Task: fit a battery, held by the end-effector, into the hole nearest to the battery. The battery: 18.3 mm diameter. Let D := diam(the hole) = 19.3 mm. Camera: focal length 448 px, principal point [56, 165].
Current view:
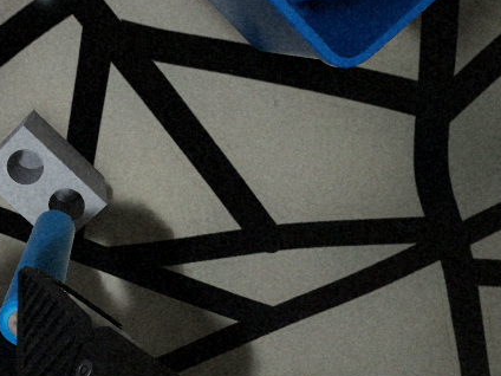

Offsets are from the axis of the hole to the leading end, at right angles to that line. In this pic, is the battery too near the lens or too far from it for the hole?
Too near

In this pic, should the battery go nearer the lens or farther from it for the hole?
Farther

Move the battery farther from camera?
Yes

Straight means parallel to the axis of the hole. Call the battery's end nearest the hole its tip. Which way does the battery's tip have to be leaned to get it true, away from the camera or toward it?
Away

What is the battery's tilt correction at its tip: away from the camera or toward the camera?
The tip needs 2.5° away from the camera.

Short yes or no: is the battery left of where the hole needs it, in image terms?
Yes

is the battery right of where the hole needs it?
no

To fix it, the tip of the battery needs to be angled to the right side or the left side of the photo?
It needs to be angled to the left side.
